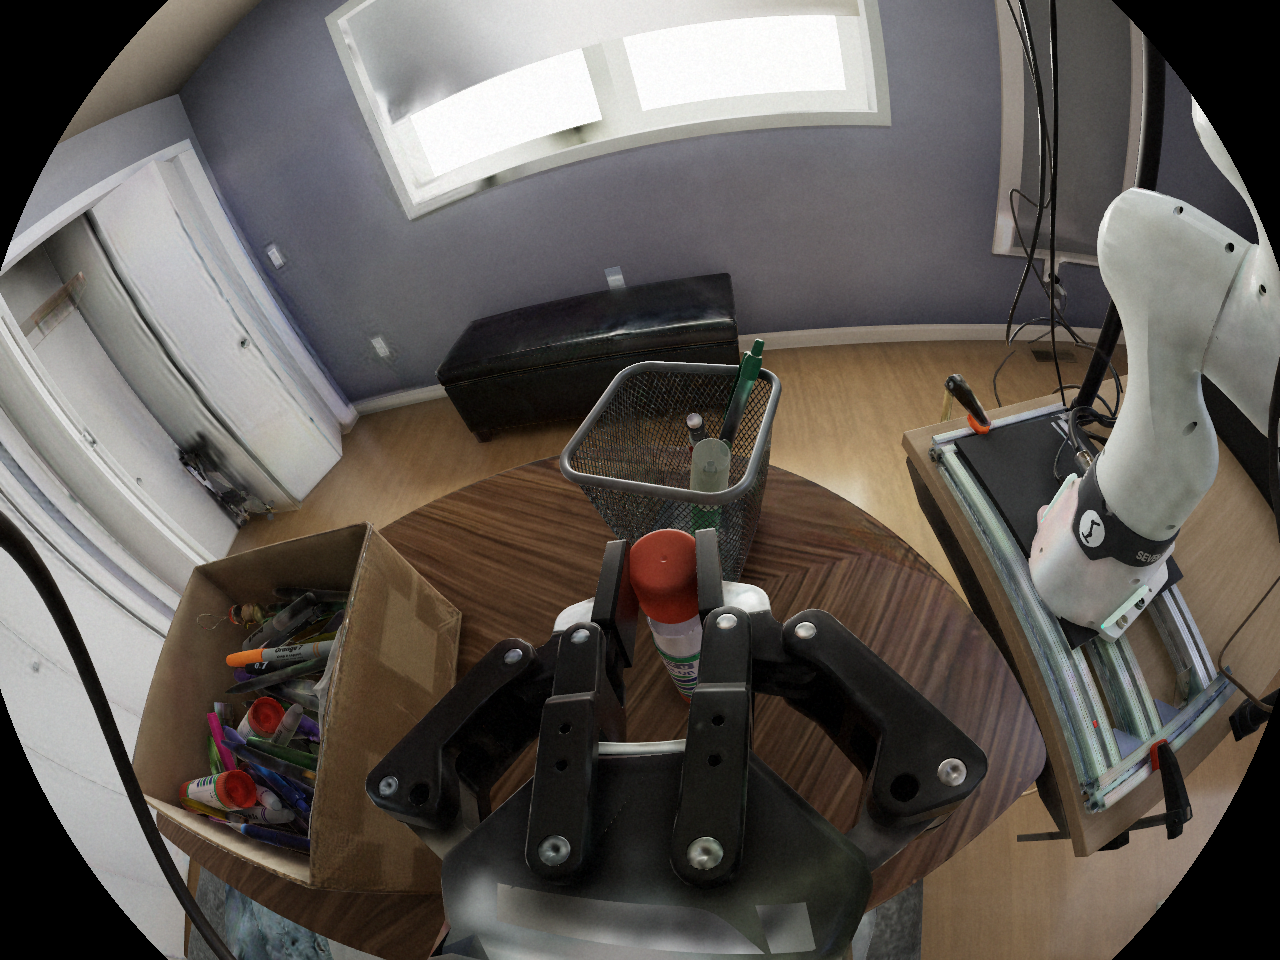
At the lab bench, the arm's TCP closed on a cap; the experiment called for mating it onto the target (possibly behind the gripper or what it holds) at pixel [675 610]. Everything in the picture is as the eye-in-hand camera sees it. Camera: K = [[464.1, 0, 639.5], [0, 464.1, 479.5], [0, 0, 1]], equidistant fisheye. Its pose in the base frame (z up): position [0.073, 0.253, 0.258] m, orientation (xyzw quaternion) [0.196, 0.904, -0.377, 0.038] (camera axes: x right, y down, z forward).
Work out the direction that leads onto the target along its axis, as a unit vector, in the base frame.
[0.00, 0.00, -1.00]
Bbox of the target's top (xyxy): [645, 584, 705, 638]
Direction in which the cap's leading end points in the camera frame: [0.21, 0.68, 0.70]
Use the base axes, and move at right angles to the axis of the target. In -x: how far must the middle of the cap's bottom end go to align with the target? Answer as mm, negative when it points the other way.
-1.7
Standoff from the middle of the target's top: 15.3 mm
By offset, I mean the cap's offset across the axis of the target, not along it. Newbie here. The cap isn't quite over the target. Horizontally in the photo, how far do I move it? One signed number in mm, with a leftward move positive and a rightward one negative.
+1.8 mm
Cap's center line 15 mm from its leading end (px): (666, 569)
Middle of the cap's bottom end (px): (673, 591)
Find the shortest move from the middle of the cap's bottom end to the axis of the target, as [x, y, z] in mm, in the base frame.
[1.7, -0.5, 0.0]
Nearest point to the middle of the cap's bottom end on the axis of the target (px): (669, 592)
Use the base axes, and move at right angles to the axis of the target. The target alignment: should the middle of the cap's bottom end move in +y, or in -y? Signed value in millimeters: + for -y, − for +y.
0.5
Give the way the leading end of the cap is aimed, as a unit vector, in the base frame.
[0.01, 0.01, -1.00]
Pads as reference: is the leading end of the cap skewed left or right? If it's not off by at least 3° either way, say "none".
none
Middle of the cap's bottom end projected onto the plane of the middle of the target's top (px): (680, 610)
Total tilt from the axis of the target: 1°
